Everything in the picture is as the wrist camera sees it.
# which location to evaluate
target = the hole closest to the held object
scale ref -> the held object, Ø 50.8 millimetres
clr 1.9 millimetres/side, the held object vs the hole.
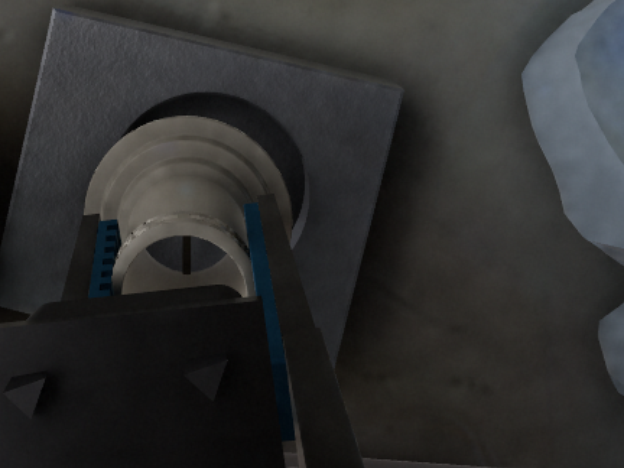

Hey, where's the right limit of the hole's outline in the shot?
(309, 195)
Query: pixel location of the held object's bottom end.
(187, 218)
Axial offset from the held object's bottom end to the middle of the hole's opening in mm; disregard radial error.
Can't tell exactly when looking along the axis: roughly 4 to 30 mm. A side view would settle it.
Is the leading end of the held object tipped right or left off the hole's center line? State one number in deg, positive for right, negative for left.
0
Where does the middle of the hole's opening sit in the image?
(206, 192)
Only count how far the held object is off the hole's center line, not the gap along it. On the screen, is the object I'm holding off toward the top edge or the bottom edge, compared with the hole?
bottom
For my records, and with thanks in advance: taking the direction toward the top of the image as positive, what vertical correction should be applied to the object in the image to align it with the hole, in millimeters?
+0.6 mm
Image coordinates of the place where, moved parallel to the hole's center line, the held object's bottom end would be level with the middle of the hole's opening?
(188, 194)
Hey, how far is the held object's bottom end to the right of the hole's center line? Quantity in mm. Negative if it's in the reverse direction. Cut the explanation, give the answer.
-4.8
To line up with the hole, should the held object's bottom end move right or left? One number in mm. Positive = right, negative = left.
4.8
